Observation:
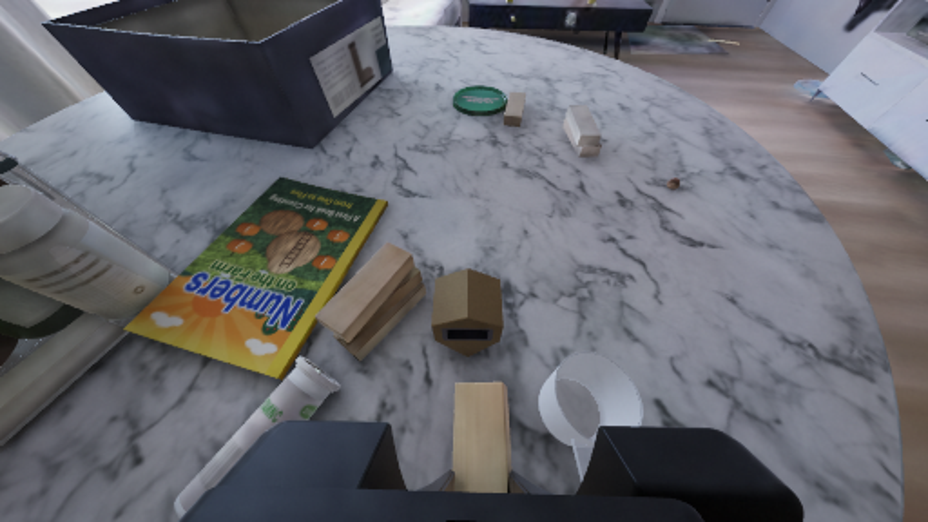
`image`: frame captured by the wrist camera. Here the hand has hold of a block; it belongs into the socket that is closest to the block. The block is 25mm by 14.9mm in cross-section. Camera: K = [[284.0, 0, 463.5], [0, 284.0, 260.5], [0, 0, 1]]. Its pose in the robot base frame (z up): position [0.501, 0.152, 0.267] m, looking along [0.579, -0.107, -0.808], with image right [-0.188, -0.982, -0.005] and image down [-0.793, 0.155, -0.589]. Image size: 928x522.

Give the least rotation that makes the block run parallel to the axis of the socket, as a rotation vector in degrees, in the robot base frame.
[1, 4, 0]
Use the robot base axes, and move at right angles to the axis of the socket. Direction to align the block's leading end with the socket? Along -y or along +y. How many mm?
7 mm +y
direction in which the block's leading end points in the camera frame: [0.02, -0.85, 0.52]
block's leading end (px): (481, 384)
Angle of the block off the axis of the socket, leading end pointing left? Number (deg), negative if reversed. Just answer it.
0
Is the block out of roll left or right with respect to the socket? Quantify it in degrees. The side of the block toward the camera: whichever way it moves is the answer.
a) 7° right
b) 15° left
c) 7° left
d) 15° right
b
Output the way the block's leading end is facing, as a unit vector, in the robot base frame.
[0.98, -0.20, 0.08]
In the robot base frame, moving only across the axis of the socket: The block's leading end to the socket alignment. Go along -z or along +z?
-z
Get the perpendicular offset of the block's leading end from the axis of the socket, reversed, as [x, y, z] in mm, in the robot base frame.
[1.6, 7.5, -13.3]
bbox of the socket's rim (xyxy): [446, 329, 488, 339]
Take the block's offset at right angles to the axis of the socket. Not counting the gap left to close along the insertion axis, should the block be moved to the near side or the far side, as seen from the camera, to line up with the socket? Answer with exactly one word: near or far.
far
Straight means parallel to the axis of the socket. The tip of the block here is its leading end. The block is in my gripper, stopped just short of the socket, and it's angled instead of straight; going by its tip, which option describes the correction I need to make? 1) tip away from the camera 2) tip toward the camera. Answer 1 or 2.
1
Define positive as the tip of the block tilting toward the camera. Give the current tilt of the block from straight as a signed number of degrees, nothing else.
4
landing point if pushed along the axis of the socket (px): (480, 326)
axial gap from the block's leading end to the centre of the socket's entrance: 32 mm
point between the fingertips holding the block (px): (478, 478)
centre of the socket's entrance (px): (467, 334)
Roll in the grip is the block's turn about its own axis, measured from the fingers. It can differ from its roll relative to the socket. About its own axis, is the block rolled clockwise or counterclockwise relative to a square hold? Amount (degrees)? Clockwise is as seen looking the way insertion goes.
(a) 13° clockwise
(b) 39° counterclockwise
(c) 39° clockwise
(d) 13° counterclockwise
d
